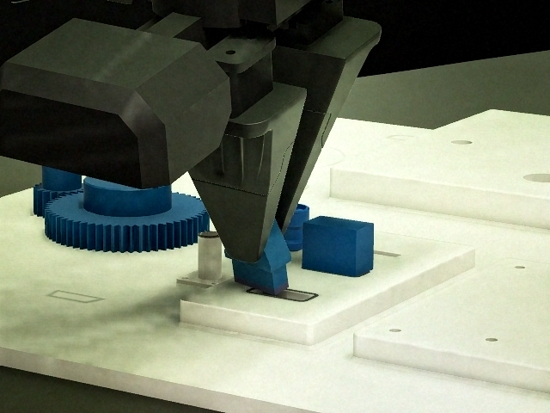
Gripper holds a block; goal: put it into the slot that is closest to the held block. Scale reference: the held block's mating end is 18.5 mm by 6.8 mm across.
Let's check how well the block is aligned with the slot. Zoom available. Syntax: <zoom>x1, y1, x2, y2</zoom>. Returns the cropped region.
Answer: <zoom>190, 190, 360, 360</zoom>
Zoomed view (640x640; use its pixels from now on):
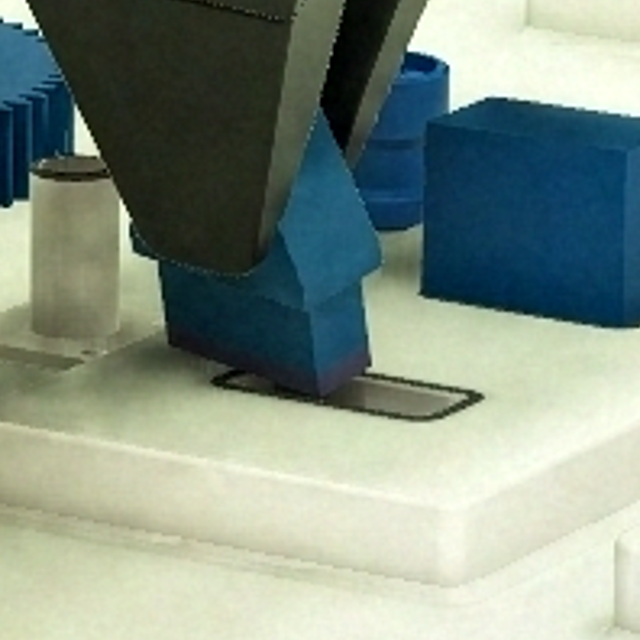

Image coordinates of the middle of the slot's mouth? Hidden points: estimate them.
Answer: (347, 388)

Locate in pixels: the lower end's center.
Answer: (269, 355)

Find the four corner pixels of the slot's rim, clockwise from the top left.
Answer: (229, 382), (274, 362), (465, 395), (421, 416)

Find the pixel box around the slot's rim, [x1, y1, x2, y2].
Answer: [229, 362, 465, 416]

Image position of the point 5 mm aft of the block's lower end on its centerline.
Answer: (263, 305)

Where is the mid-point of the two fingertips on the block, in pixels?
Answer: (249, 233)

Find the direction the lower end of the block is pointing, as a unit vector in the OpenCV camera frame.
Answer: [0.11, 0.89, 0.44]

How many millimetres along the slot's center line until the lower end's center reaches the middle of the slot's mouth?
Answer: 1.6 mm

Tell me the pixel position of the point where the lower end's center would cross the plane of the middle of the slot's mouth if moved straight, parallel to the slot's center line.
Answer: (269, 373)

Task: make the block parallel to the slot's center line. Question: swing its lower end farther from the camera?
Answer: no

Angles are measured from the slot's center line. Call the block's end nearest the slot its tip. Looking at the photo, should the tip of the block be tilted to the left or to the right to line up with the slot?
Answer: To the left.

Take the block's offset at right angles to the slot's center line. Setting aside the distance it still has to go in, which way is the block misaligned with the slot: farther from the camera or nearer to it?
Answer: Farther

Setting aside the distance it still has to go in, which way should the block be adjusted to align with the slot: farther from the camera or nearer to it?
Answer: Nearer

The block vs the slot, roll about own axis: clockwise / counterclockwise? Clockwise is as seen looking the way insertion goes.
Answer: clockwise

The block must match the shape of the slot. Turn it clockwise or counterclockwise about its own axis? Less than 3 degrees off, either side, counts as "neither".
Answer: counterclockwise
